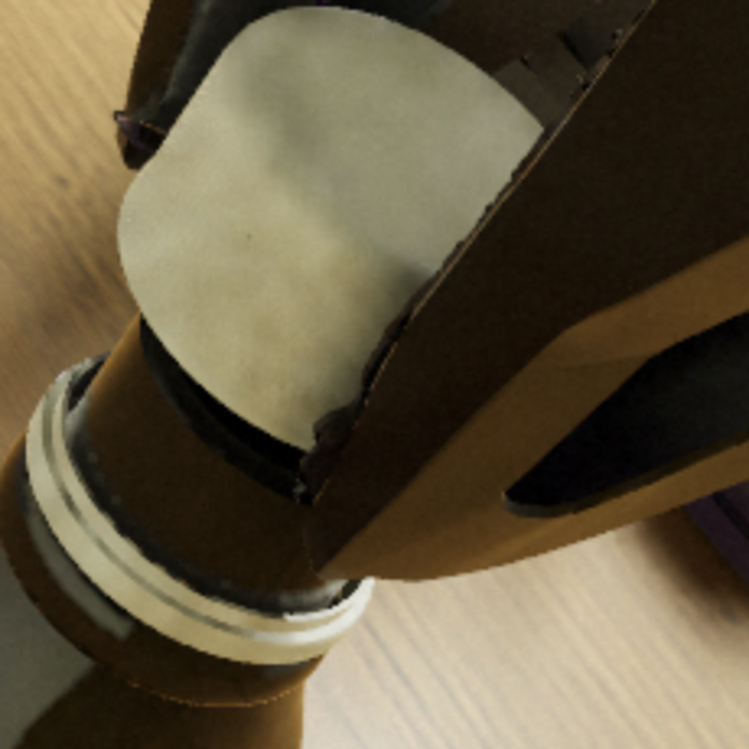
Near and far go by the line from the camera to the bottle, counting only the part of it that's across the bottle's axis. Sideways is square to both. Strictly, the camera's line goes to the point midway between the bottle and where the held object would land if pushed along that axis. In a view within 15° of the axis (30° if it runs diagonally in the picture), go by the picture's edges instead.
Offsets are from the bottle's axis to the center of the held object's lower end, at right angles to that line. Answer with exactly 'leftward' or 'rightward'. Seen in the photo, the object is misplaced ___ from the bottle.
leftward
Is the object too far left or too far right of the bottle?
left
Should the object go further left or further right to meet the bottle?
right
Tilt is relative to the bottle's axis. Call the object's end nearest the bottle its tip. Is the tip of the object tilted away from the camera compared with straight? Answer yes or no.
yes
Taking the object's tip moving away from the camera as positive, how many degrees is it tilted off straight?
7°
